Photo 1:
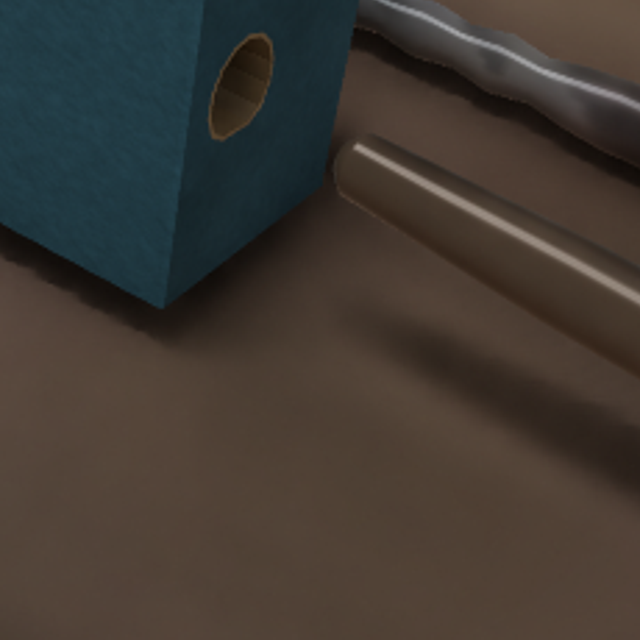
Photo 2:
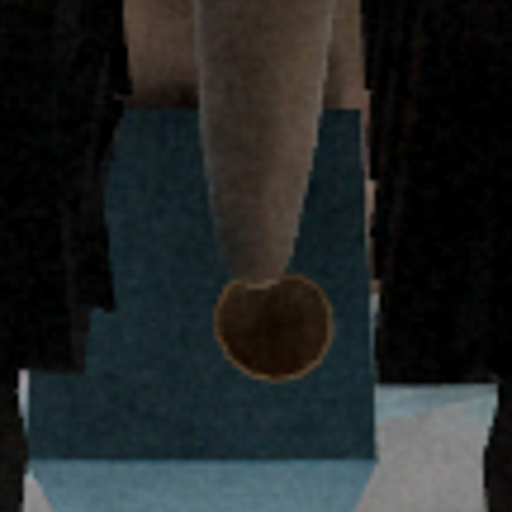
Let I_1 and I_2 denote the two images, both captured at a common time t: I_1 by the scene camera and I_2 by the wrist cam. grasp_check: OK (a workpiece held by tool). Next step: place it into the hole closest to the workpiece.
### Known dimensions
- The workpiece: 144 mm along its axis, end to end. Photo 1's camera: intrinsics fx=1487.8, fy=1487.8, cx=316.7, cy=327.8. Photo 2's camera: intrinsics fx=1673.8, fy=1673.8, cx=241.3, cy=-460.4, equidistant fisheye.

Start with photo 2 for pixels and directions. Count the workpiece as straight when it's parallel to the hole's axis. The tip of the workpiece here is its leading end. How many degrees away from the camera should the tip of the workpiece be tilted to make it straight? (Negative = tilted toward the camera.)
5°
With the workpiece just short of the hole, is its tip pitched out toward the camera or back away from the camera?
Out toward the camera
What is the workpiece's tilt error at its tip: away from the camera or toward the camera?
The tip is off by 5° toward the camera.
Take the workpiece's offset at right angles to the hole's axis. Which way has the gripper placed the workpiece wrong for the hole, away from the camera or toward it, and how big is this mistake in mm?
Away from the camera, 2.9 mm.
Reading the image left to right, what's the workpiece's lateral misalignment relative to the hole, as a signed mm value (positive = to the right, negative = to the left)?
-1.9 mm
